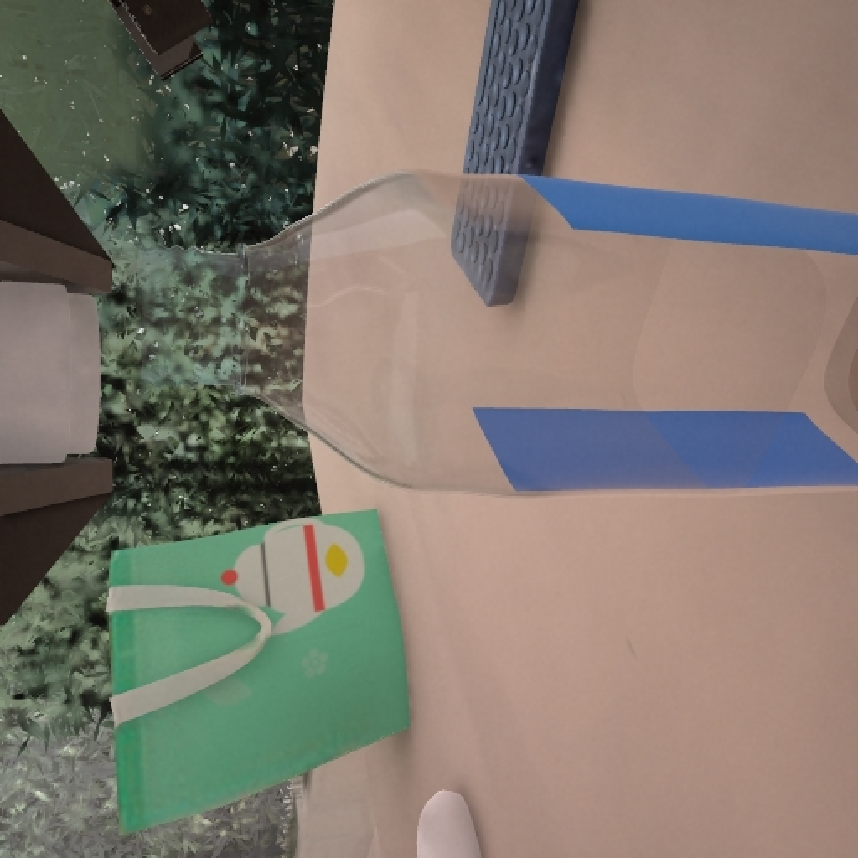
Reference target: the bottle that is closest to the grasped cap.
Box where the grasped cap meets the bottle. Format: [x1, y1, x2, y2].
[0, 200, 400, 600]
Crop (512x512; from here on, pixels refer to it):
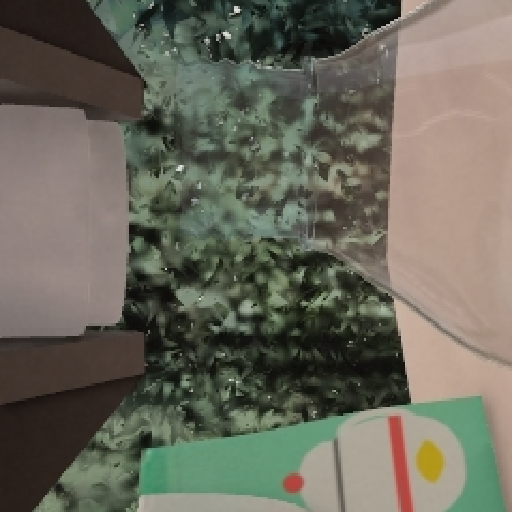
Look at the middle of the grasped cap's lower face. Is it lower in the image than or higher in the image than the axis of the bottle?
lower
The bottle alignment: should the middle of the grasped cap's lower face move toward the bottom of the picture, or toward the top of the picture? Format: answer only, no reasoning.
up
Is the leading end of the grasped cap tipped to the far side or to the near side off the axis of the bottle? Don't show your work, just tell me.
far side
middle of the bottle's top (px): (194, 149)
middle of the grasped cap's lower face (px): (116, 223)
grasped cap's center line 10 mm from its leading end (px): (39, 221)
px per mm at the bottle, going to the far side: 0.3
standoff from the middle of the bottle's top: 11 mm
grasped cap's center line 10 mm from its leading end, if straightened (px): (40, 222)
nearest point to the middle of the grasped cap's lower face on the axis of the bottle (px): (117, 146)
